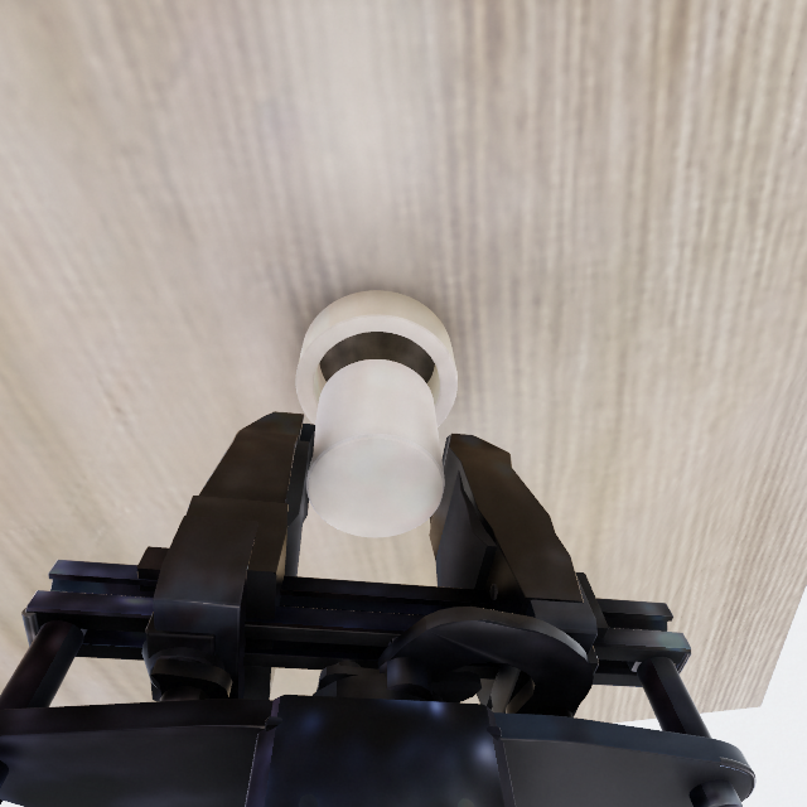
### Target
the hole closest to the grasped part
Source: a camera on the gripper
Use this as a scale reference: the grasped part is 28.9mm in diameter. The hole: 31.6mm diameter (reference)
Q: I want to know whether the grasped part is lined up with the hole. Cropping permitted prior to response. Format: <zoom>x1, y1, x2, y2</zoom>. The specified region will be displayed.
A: <zoom>220, 310, 510, 600</zoom>
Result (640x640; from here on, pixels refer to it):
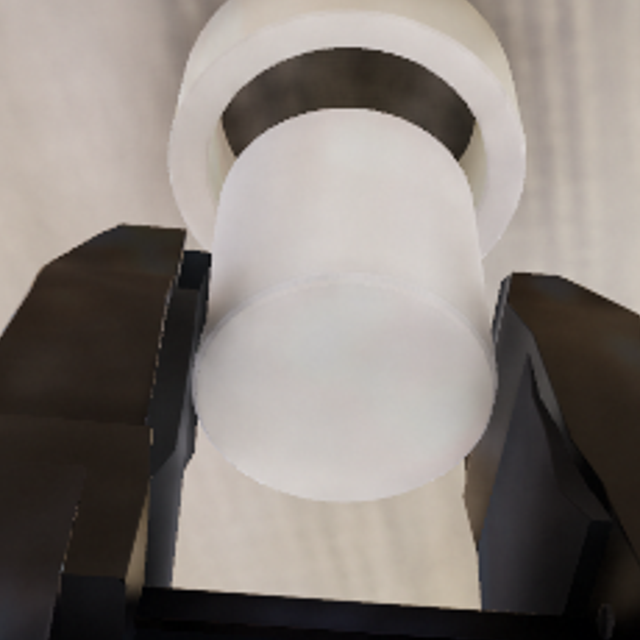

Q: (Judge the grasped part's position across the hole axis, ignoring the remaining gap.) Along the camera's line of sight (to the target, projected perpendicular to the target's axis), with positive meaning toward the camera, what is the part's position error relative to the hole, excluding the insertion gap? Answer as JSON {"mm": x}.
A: {"mm": -3.5}

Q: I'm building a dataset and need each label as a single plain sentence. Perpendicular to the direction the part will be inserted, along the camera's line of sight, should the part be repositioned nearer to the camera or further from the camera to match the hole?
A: It should be repositioned nearer to the camera.

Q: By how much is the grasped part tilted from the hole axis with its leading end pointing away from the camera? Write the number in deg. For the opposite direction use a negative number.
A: 1
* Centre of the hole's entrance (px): (348, 174)
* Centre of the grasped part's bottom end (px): (346, 218)
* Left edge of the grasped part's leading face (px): (218, 217)
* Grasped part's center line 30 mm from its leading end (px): (345, 397)
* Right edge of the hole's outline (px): (488, 175)
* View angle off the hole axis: 33 deg
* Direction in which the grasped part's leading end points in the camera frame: [-0.03, -0.55, 0.83]
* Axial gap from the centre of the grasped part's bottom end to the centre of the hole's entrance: 3.8 mm
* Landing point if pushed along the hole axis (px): (346, 199)
